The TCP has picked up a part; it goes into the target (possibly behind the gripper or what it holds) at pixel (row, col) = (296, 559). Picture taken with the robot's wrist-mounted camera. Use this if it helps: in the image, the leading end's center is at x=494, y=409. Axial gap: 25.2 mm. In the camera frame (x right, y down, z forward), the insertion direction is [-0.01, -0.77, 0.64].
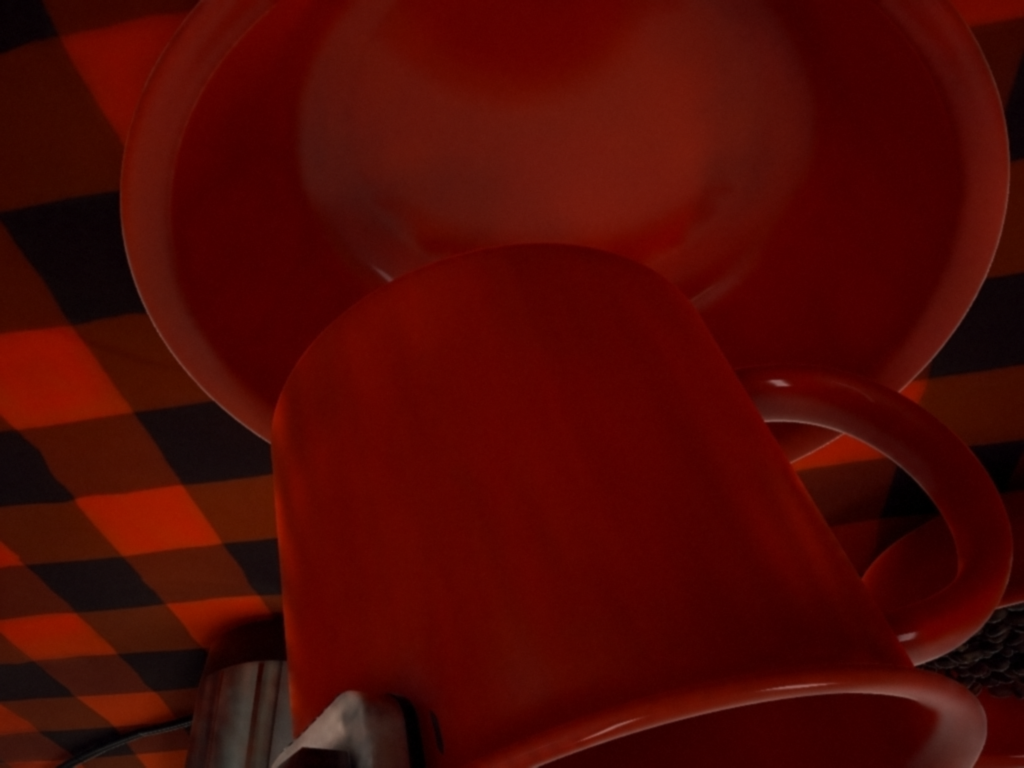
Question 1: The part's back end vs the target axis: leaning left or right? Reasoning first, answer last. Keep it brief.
Leading end at x=494, y=409
50 mm back along its center line: x=575, y=657
If it were straight, that would be at x=493, y=676
The difference has a component of 81.9 px right
At about 6.82 px/mm, that's 81.9 / 6.82 = 12.0 mm
Its back end leans asin(12.0 / 50) = 14° that way, so its leading end points left
=> right
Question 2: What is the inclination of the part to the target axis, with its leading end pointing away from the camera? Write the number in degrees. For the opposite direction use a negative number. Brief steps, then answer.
If it were straight, the part would be seen about 52° from end-on
It's seen about 50° from end-on
Its back end leans 52 - 50 = 2° toward the camera, so its leading end points away from the camera
=> 2
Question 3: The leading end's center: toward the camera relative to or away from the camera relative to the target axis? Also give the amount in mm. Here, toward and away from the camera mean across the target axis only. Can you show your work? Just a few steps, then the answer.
Leading end at x=494, y=409, target at x=559, y=296
Gap along the axis ≈ 25.2 mm
Pushed straight in, it lands at x=495, y=307
Its miss has a component of 9.8 px away from the camera
Scale that way ≈ 3.6 px/mm
Offset = 9.8 / 3.6 = 2.7 mm
=> 2.7 mm away
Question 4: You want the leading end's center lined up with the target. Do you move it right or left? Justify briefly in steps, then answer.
Leading end at x=494, y=409, target at x=559, y=296
Gap along the axis ≈ 25.2 mm
Pushed straight in, it lands at x=495, y=307
Its miss has a component of 64.5 px left
Scale that way ≈ 5.15 px/mm
Offset = 64.5 / 5.15 = 12.5 mm
=> right
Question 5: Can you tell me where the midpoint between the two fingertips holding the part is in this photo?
x=364, y=734
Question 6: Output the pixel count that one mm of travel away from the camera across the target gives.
3.6
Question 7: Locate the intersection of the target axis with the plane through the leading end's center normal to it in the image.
x=564, y=398
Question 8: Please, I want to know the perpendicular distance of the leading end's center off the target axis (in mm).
12.8
